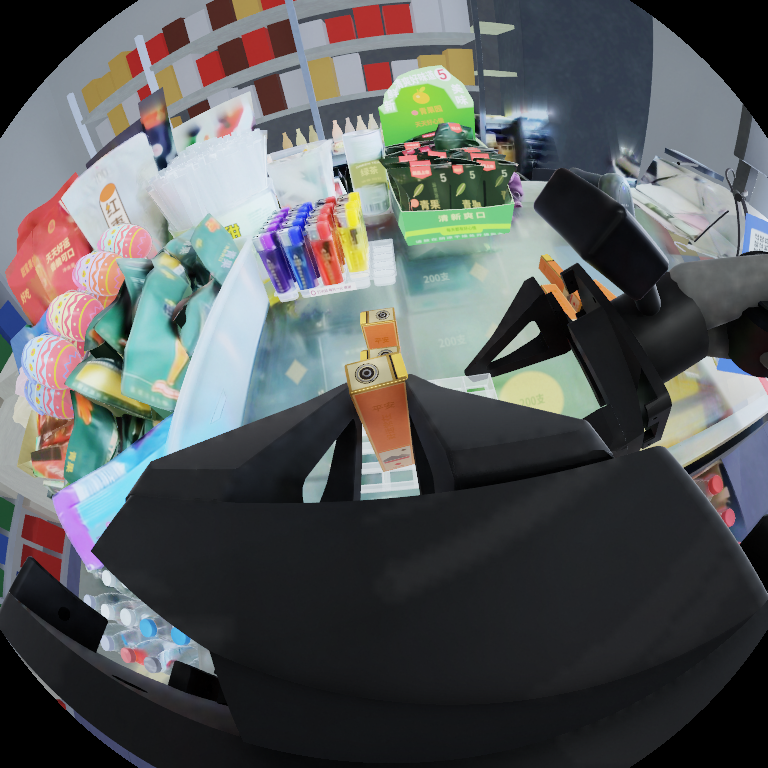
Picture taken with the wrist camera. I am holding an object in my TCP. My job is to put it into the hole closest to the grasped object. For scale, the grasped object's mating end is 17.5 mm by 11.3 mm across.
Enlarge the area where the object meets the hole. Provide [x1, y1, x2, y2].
[320, 400, 450, 530]
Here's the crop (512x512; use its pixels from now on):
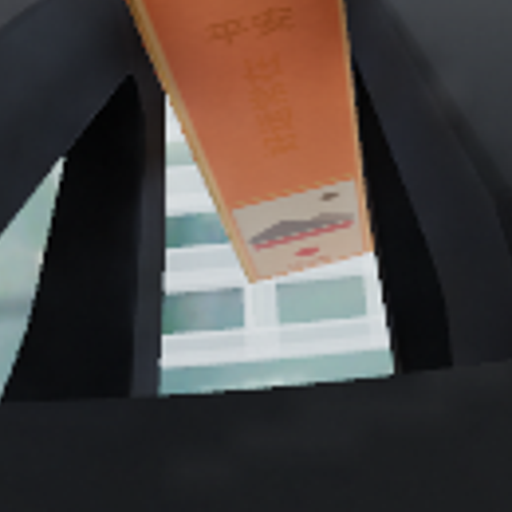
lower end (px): [302, 231]
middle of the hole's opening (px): [313, 280]
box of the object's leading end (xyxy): [229, 177, 376, 286]
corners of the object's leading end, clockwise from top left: [229, 209], [355, 177], [376, 253], [248, 286]
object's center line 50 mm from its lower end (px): [260, 68]
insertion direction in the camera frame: [0.14, 0.59, 0.79]
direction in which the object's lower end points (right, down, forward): [0.12, 0.53, 0.84]
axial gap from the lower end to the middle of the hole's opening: 20.0 mm
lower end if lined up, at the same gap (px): [300, 228]
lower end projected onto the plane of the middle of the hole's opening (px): [316, 283]
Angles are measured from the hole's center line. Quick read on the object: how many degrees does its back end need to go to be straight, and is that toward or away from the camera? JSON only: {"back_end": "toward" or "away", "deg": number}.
{"back_end": "away", "deg": 5}
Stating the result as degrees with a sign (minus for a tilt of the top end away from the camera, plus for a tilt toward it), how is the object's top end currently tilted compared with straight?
+5°
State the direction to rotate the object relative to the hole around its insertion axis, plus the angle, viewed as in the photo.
clockwise, 9°
